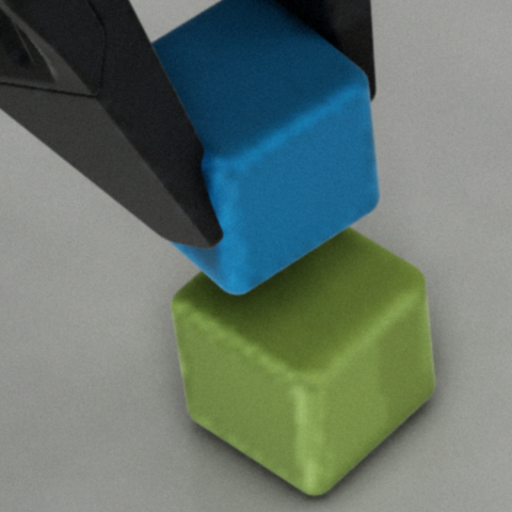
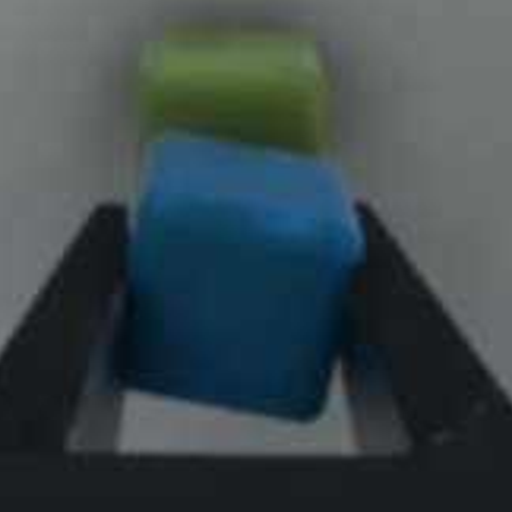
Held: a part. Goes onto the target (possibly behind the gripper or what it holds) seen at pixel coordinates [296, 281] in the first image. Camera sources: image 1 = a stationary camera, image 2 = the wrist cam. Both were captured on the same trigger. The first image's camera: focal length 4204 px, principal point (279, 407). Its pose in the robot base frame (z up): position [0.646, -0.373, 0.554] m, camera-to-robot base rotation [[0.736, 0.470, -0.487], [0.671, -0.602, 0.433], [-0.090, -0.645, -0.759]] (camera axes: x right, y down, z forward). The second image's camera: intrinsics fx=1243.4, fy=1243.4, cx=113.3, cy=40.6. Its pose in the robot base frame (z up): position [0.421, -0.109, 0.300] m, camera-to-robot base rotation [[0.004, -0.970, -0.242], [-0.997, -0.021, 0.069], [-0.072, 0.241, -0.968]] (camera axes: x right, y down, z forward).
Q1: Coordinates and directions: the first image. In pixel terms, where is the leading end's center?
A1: (253, 208)
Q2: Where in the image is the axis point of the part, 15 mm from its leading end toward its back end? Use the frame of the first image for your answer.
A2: (242, 130)
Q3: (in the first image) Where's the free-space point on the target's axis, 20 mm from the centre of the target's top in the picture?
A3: (283, 180)
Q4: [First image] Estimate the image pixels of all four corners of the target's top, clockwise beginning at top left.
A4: (166, 294), (291, 186), (426, 268), (301, 380)
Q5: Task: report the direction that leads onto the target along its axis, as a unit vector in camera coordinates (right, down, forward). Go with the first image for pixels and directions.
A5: [0.09, 0.65, 0.76]
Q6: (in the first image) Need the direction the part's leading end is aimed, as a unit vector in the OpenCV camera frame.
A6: [0.09, 0.65, 0.75]
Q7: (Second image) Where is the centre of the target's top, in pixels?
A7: (229, 158)
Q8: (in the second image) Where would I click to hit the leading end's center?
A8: (230, 229)
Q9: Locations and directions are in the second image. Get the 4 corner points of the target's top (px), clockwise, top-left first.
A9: (141, 72), (322, 77), (314, 242), (139, 236)
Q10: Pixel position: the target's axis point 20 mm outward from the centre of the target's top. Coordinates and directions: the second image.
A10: (231, 210)
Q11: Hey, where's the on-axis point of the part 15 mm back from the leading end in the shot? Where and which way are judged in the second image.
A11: (232, 276)
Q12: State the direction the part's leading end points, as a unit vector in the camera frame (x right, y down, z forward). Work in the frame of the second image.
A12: [0.08, -0.24, 0.97]
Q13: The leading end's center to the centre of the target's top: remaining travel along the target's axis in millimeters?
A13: 10.6 mm
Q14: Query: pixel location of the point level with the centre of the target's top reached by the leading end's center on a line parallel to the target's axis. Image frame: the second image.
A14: (229, 200)
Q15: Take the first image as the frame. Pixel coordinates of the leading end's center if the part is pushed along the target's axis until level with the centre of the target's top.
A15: (260, 260)
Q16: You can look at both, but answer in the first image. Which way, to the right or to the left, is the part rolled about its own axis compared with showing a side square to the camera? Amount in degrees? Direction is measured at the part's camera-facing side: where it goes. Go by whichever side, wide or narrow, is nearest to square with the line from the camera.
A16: 32.6 deg right
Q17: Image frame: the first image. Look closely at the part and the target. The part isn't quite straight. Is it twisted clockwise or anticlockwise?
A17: clockwise
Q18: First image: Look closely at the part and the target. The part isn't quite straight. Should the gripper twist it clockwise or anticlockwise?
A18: anticlockwise
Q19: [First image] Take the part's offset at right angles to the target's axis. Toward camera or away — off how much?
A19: 4.6 mm away from the camera.
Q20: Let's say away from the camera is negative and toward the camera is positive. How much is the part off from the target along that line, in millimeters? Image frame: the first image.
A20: -4.6 mm
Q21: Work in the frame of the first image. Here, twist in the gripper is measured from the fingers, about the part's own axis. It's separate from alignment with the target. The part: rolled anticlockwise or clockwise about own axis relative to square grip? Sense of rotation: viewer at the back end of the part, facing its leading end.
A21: clockwise
